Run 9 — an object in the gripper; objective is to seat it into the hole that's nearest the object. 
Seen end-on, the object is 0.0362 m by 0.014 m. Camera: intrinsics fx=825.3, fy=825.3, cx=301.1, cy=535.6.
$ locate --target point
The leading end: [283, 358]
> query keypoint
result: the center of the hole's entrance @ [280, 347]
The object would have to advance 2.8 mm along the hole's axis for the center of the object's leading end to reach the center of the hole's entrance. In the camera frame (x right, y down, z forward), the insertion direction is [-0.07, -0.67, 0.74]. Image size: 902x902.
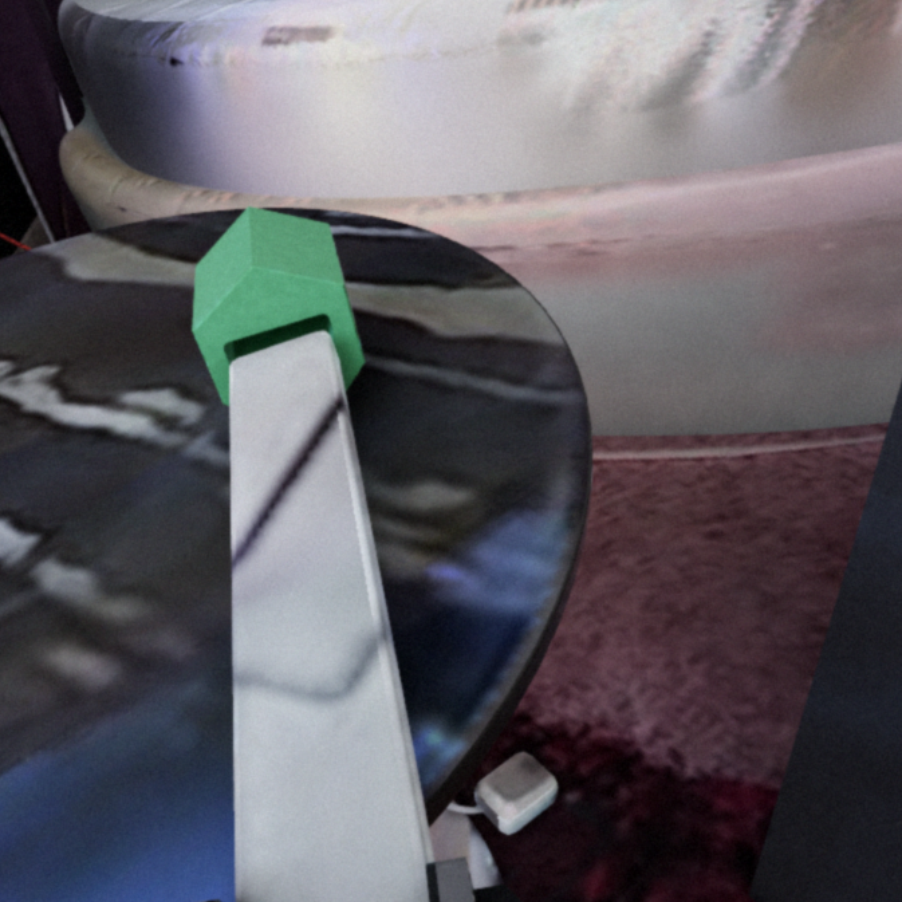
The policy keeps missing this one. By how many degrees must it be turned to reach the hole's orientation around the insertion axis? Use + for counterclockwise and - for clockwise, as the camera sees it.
-2°
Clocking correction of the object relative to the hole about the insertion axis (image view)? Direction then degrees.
CW 2 deg
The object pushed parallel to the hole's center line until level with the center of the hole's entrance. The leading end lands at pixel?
[283, 354]
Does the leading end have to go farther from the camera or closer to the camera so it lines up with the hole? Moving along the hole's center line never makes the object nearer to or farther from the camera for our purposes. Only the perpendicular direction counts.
closer
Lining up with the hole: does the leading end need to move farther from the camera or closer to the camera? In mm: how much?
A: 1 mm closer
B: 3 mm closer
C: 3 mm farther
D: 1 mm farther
B
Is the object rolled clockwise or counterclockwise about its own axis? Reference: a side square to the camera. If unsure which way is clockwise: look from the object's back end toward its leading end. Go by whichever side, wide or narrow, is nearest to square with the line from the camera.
counterclockwise
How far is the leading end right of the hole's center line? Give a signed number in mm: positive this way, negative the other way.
1
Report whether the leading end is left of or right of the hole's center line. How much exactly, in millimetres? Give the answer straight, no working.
right, 1 mm
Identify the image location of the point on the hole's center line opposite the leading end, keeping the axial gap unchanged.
[281, 351]
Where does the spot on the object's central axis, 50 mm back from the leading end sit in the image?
[292, 448]
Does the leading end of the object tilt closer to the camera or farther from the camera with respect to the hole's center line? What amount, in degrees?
closer, 2 degrees
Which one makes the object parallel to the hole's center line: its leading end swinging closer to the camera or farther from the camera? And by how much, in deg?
farther, 2 degrees
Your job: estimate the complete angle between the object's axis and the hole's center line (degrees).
2 degrees
